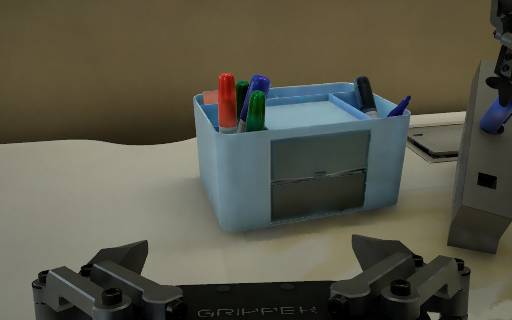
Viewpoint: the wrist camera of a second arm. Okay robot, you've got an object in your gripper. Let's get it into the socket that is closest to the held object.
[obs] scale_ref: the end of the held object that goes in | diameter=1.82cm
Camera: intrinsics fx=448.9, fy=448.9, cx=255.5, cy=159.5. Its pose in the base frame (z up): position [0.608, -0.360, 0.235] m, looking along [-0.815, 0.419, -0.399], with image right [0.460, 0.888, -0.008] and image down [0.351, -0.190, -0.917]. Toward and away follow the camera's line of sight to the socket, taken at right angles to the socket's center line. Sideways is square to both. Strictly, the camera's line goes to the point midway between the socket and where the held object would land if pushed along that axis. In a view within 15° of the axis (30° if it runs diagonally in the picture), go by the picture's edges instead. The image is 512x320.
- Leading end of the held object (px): (488, 124)
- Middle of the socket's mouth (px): (492, 126)
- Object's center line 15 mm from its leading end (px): (496, 115)
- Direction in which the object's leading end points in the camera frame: [-0.05, 0.54, 0.84]
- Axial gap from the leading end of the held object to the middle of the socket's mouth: 3 mm
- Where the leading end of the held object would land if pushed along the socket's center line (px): (487, 127)
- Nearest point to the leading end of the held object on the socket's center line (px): (493, 124)

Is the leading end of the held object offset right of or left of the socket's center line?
Left

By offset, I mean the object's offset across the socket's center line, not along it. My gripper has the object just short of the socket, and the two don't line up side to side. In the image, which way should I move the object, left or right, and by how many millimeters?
Right, 4 mm

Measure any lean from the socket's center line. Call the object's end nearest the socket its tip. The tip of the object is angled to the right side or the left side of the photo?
It is angled to the left side.

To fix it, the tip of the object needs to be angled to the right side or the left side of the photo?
It needs to be angled to the right side.

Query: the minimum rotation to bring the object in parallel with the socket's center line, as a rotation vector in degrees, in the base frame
[-1, -10, -2]

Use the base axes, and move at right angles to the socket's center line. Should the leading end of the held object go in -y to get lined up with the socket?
No

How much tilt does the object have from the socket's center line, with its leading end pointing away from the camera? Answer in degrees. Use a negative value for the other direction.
4.8

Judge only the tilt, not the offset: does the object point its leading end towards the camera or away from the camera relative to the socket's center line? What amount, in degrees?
4.8° away

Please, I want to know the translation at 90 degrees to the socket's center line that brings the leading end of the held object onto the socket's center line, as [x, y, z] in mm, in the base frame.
[2.1, 3.9, 0.1]

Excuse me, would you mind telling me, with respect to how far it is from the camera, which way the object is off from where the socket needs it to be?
Too near the camera
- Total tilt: 9.7°
